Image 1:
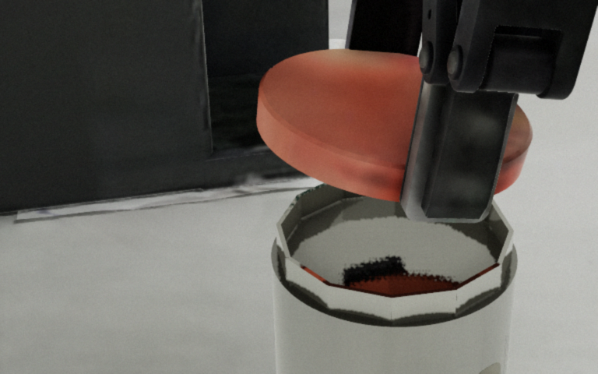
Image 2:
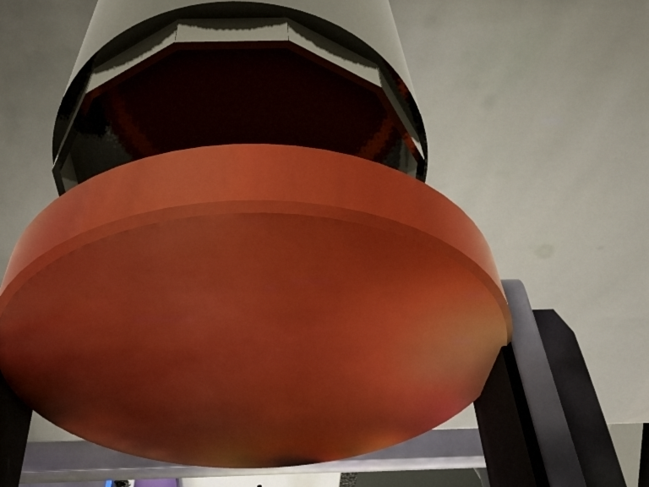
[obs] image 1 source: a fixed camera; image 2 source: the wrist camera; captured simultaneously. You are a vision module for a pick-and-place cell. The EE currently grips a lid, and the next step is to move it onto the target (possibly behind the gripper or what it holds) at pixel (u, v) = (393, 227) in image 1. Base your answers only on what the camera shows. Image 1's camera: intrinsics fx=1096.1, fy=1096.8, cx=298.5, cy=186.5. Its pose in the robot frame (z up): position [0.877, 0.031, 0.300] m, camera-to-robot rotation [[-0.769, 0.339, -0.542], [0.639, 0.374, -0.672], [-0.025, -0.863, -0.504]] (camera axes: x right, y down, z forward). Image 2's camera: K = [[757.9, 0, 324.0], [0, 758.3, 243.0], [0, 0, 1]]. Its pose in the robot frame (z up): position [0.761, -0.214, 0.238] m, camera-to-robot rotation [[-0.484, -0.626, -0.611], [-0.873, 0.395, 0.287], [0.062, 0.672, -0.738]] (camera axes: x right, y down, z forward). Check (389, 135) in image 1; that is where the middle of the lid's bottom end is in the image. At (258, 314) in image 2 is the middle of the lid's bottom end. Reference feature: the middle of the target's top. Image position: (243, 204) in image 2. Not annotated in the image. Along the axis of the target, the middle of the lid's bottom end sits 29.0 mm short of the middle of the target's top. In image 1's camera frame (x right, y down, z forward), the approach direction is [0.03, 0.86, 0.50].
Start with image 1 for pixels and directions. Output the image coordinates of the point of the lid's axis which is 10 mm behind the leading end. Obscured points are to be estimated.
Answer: (396, 103)
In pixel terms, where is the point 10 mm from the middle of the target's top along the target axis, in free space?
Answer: (394, 198)
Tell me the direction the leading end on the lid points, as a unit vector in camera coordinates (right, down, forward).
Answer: [-0.14, 0.87, 0.48]
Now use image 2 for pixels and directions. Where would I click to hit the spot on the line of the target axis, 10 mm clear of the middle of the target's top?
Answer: (242, 240)
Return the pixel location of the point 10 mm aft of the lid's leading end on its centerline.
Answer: (258, 370)
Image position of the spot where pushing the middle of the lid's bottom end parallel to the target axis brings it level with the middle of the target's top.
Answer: (258, 200)
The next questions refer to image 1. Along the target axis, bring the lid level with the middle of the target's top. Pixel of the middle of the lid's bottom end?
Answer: (388, 222)
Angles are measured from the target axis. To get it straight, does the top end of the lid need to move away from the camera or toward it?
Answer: Toward
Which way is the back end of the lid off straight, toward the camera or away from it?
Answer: Away from the camera, by 2°.
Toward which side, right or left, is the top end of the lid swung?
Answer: right
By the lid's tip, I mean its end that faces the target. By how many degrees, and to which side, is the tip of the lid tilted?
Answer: 9° to the left
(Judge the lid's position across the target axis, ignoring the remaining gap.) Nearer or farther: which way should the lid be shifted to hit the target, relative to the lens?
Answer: Nearer
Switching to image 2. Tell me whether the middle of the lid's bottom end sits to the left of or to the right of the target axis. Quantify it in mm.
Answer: 2.8 mm right
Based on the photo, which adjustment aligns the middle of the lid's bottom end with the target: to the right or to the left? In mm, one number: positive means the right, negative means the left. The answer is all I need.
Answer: -2.8
